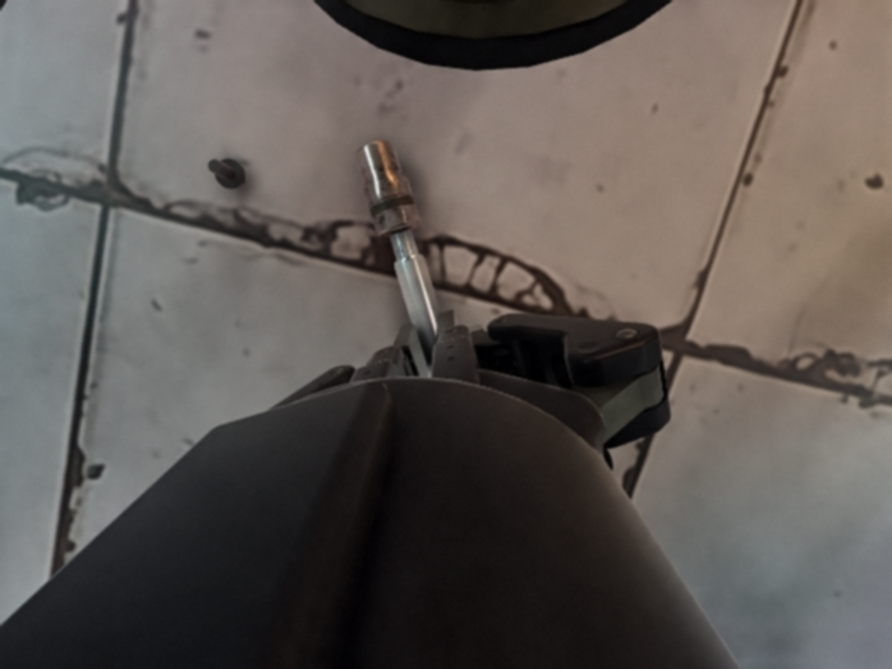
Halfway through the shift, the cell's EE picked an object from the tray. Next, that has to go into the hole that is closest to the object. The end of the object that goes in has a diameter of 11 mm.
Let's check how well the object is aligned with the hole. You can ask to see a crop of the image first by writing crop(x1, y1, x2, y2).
crop(330, 200, 470, 340)
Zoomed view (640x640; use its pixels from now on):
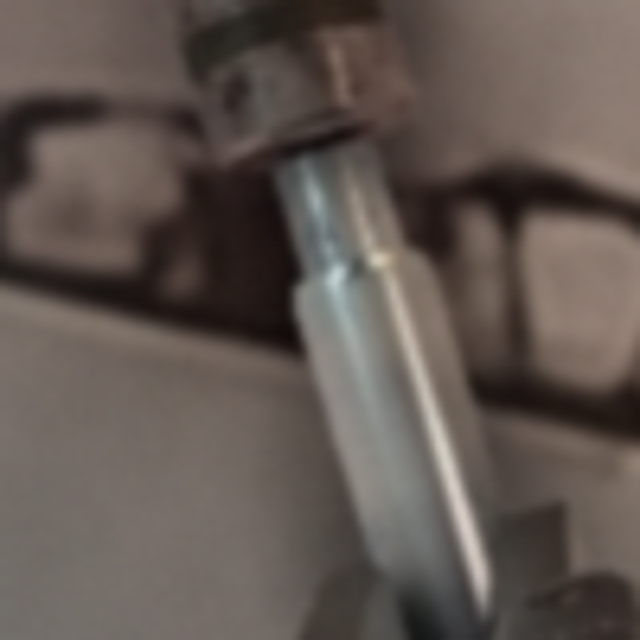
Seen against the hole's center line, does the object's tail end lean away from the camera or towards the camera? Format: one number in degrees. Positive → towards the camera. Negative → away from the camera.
4
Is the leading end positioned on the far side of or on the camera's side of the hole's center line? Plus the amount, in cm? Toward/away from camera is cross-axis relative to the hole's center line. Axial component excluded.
Hard to tell from this view: probably between 0.20 cm to the camera's side and 1.60 cm to the far side. I'd look again from closer, or from another side.
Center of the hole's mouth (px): (319, 141)
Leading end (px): (324, 161)
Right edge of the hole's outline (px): (377, 123)
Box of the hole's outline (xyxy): [261, 121, 377, 161]
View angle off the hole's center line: 81°
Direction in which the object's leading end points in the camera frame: [-0.29, -0.95, -0.06]
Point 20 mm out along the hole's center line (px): (379, 326)
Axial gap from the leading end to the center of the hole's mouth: 0.17 cm
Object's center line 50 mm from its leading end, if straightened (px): (469, 606)
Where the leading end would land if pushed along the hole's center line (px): (319, 145)
